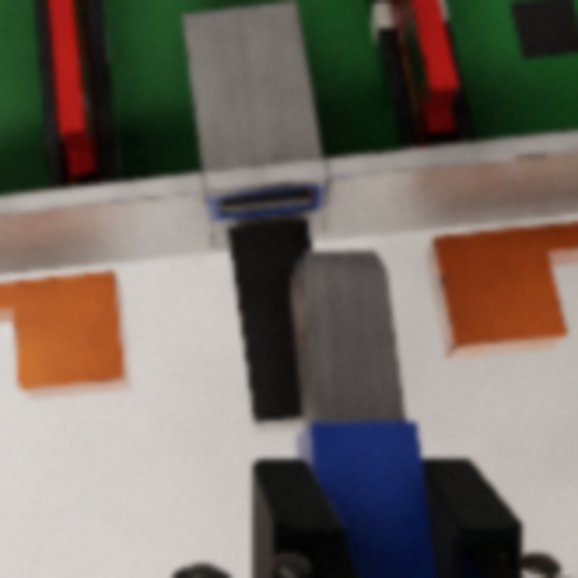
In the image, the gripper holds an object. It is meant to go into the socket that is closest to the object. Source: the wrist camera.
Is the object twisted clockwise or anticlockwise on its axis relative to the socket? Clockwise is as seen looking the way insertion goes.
clockwise
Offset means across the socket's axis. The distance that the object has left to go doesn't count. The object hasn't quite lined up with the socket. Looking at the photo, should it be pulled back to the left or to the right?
It should be pulled back to the left.
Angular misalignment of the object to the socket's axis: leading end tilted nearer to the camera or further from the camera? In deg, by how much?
further, 2.3°
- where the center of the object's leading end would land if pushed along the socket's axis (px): (326, 200)
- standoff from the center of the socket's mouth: 8.1 mm
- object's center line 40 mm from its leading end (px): (370, 569)
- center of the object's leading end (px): (335, 256)
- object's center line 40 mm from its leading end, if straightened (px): (386, 569)
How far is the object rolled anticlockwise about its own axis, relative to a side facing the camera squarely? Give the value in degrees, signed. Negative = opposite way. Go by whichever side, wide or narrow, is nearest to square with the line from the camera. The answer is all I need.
-12.3
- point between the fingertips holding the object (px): (361, 524)
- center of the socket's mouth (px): (267, 203)
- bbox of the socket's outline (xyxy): [220, 189, 314, 217]
